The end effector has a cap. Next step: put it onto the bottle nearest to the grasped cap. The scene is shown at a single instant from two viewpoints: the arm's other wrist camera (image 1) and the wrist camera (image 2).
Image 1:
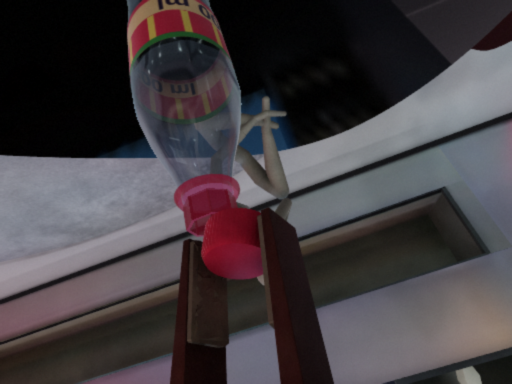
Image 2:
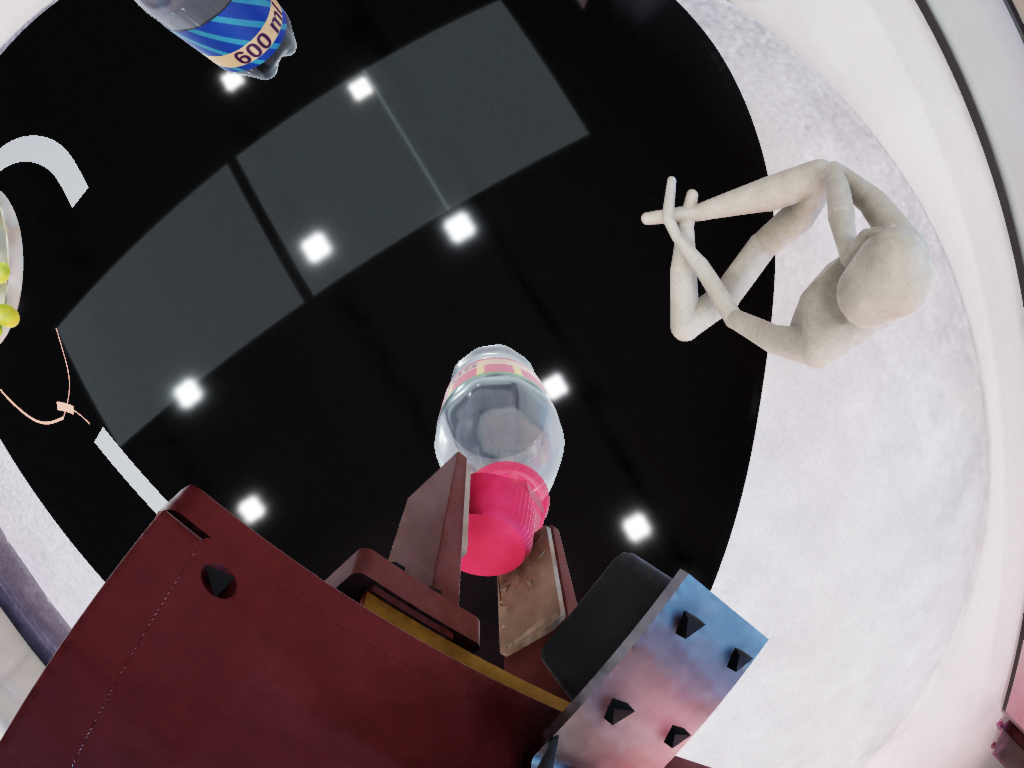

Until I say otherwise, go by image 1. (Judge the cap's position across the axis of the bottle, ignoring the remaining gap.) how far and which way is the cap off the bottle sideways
10.7 mm right
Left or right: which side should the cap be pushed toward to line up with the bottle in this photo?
left
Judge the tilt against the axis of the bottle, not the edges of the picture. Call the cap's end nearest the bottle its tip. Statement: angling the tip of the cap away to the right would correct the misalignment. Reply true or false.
false
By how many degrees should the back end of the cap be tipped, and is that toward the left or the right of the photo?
14°, toward the right.
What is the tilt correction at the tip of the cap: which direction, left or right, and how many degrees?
Left, 14°
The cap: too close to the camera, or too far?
Too close
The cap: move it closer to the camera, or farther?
Farther
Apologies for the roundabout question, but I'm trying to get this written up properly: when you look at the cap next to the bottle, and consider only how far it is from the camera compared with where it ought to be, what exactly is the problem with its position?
It's too close to the camera
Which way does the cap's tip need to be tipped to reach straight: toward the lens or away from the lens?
Toward the lens, by 14°.
